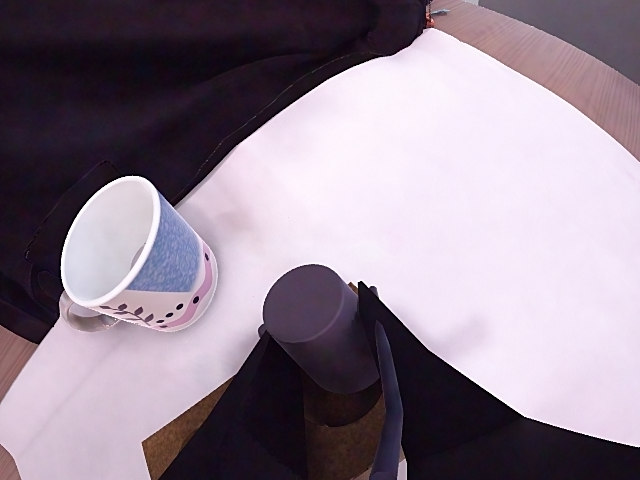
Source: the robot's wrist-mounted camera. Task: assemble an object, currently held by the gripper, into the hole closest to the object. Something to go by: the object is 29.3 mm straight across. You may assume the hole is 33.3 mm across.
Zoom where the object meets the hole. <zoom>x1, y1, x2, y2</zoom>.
<zoom>240, 260, 460, 480</zoom>
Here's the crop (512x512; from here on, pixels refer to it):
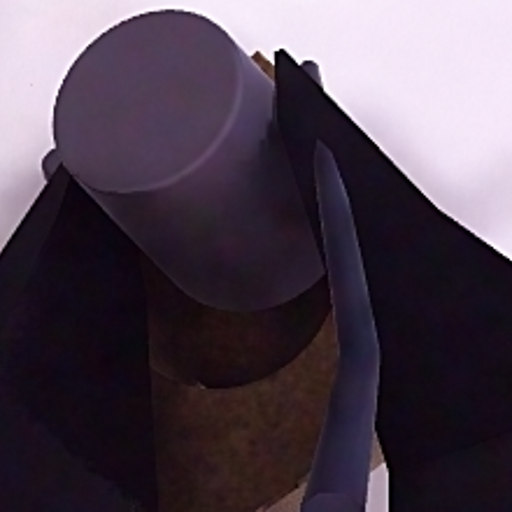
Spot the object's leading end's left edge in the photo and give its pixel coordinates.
(153, 225)
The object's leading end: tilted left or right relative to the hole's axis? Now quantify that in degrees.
0°
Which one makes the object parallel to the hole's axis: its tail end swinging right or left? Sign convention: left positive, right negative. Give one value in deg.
0
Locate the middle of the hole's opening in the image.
(221, 273)
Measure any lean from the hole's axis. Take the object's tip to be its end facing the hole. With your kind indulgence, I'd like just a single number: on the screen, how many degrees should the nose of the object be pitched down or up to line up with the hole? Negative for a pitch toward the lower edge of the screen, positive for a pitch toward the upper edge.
-2°
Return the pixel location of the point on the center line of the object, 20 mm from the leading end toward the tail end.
(195, 153)
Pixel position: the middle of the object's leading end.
(249, 210)
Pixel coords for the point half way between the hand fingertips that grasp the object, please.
(200, 126)
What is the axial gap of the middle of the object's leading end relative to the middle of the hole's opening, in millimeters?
3.1
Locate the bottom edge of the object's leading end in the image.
(254, 310)
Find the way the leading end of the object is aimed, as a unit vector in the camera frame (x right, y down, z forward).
[0.38, 0.61, 0.69]
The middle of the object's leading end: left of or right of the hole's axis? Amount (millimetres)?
5.4 mm right
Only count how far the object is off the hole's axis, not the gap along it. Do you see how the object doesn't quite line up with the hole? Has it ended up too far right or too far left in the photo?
It's ended up too far right.
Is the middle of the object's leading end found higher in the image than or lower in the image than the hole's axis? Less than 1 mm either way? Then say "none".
Higher
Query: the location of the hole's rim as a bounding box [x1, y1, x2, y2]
[115, 167, 338, 388]
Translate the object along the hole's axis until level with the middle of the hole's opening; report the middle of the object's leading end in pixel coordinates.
(256, 217)
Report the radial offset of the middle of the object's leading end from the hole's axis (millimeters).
9.5
